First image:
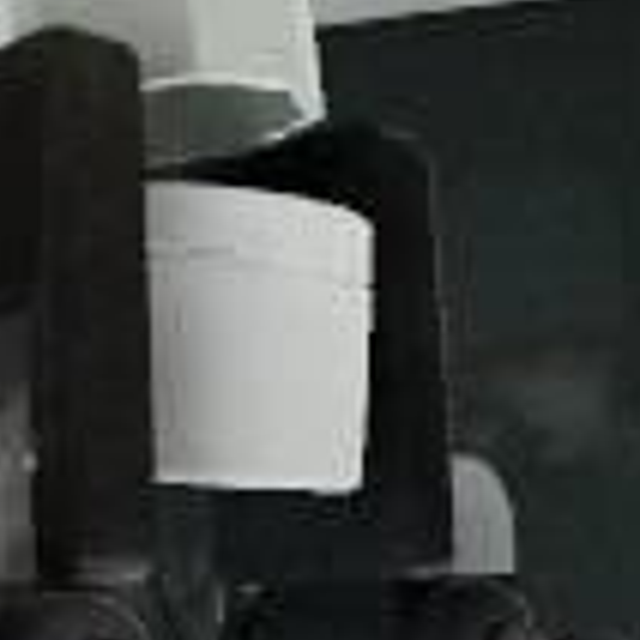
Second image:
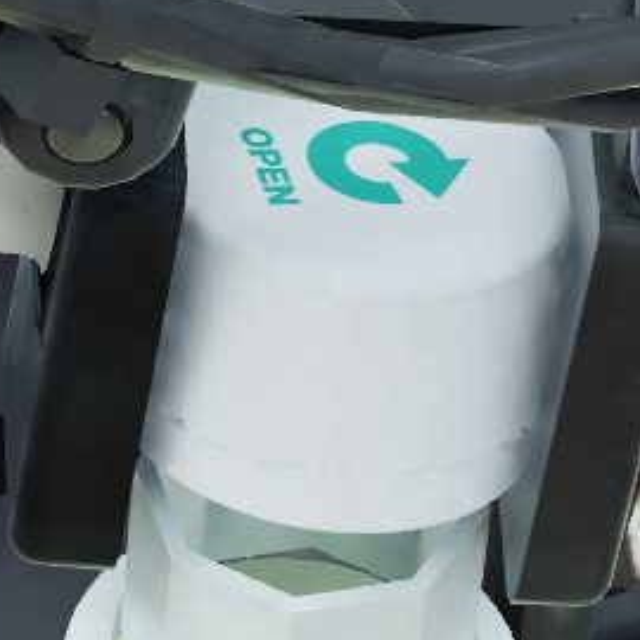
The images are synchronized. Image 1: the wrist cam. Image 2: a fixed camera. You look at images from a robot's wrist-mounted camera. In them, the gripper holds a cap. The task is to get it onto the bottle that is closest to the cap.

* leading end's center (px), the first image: (181, 217)
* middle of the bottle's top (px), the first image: (173, 125)
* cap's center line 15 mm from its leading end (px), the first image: (170, 408)
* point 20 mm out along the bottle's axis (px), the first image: (197, 374)
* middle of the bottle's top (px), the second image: (313, 486)
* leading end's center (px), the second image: (321, 406)
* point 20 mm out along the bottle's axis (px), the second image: (333, 275)
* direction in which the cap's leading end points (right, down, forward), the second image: [-0.11, 0.80, 0.59]
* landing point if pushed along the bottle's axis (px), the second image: (313, 484)
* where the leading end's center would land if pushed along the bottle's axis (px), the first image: (172, 125)
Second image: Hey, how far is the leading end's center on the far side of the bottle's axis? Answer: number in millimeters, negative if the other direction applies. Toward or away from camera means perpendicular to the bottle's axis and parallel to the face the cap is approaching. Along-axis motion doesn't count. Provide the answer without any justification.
0.2
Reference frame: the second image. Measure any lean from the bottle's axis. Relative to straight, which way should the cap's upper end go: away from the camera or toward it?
Its upper end should go toward the camera.
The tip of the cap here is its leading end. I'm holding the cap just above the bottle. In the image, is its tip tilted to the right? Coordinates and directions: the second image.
No
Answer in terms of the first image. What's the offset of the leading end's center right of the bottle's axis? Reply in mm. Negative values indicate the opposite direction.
-0.1
